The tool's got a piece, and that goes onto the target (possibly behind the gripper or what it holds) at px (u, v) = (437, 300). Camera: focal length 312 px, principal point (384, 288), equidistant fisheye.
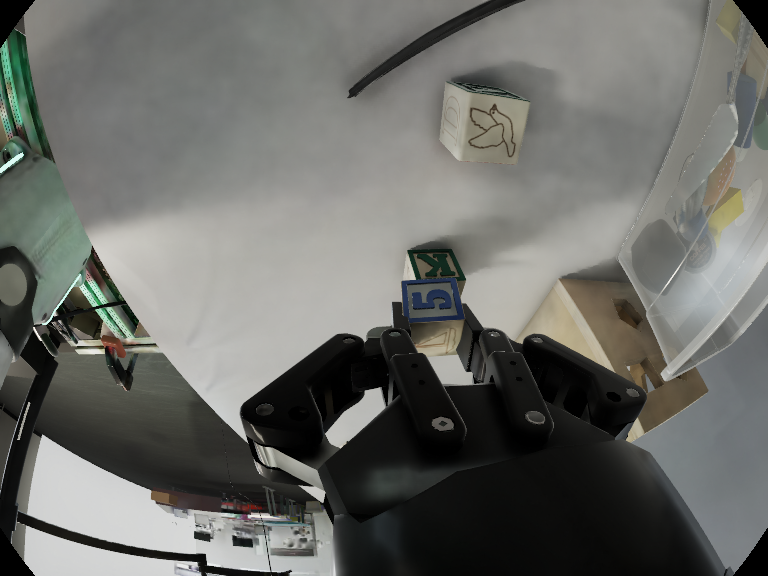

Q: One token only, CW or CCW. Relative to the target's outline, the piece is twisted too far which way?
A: CCW

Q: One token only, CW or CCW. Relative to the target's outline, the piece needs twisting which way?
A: CW

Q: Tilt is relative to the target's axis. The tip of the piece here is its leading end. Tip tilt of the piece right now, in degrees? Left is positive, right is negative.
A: -7°

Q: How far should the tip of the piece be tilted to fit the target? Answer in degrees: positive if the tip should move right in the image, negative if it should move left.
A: -7°

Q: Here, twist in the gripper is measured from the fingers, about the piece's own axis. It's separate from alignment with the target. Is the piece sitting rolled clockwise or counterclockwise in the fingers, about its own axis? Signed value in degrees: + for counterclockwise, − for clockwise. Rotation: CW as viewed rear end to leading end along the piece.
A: 6

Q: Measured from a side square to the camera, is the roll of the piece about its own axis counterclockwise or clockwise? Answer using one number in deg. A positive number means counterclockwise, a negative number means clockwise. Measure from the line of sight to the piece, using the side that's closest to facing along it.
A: -7

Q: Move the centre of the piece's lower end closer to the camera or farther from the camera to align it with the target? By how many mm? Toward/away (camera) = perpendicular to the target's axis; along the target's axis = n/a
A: 7 mm farther

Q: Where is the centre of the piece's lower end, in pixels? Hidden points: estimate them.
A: (427, 298)

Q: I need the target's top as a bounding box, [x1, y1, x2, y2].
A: [410, 279, 467, 319]

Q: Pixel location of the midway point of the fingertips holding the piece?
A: (427, 319)

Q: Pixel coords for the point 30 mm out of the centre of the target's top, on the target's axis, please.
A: (451, 341)

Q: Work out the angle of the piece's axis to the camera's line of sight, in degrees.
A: 48

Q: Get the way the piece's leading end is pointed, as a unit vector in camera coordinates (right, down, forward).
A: [0.00, -0.71, 0.70]

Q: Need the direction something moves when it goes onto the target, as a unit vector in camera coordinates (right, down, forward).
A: [-0.14, -0.70, 0.70]

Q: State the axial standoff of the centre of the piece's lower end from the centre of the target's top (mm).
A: 2

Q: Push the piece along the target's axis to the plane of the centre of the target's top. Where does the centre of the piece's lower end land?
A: (426, 295)
